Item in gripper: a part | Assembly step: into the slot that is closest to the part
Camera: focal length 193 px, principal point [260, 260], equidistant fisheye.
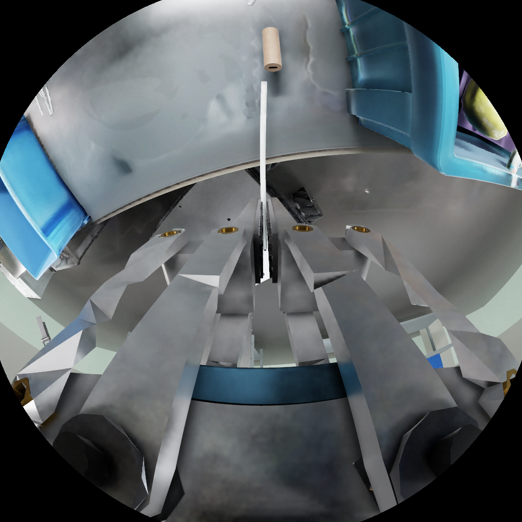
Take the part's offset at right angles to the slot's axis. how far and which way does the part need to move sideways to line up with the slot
6 mm right

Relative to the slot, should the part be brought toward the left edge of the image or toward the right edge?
It should be brought toward the right edge.

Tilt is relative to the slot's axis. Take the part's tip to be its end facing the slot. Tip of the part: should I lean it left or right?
Left.

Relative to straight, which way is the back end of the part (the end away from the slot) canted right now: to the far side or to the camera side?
Far side

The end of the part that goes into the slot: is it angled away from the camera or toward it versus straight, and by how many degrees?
Toward the camera, 16°

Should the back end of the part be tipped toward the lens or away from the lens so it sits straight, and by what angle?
Toward the lens, 16°

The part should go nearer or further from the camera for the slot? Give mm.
Nearer, 4 mm.
